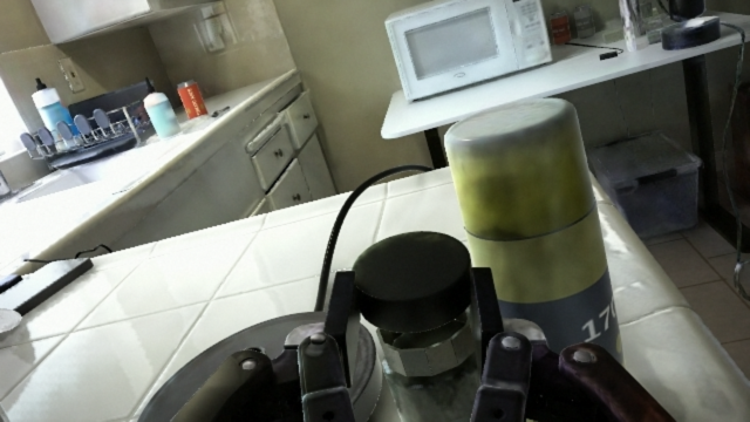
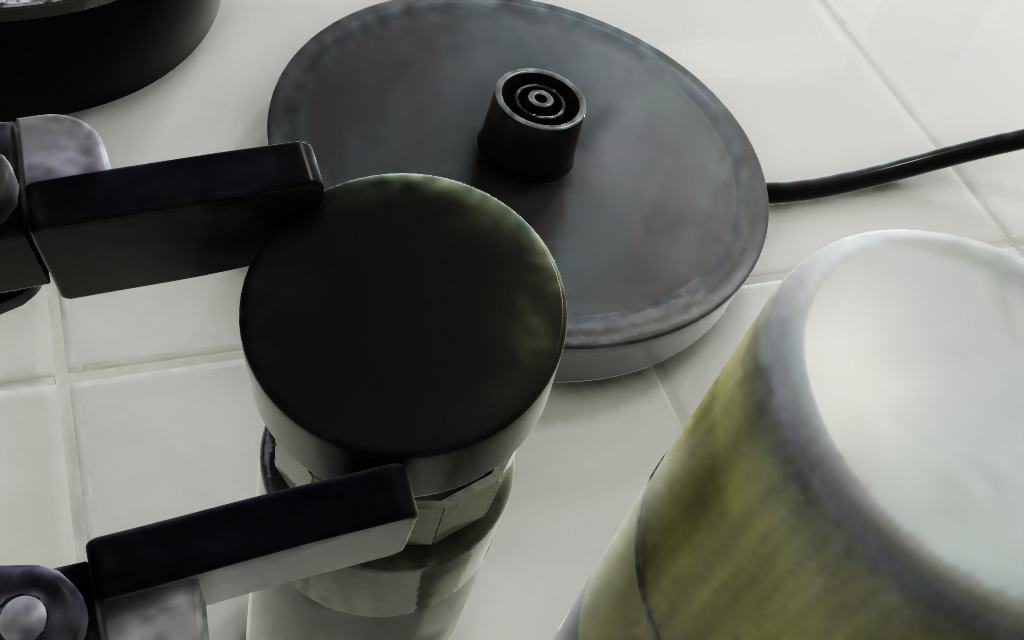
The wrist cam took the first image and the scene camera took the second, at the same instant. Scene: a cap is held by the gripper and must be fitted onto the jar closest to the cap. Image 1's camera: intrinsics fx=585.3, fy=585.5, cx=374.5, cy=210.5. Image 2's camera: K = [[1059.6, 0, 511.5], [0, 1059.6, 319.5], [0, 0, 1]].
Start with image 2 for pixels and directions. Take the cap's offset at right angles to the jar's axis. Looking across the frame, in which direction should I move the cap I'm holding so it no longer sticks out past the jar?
To the right.
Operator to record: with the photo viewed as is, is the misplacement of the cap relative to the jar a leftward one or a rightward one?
Leftward
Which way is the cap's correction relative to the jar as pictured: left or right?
Right
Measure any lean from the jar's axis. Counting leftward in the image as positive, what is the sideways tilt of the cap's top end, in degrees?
5°
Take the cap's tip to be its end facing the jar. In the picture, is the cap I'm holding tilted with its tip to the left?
No
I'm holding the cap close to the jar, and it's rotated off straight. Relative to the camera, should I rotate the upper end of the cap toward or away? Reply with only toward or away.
away
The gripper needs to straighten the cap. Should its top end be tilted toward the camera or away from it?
away
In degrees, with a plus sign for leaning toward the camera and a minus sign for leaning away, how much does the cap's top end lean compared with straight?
+8°
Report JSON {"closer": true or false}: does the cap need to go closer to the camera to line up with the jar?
{"closer": false}
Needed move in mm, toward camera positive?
-1.1 mm
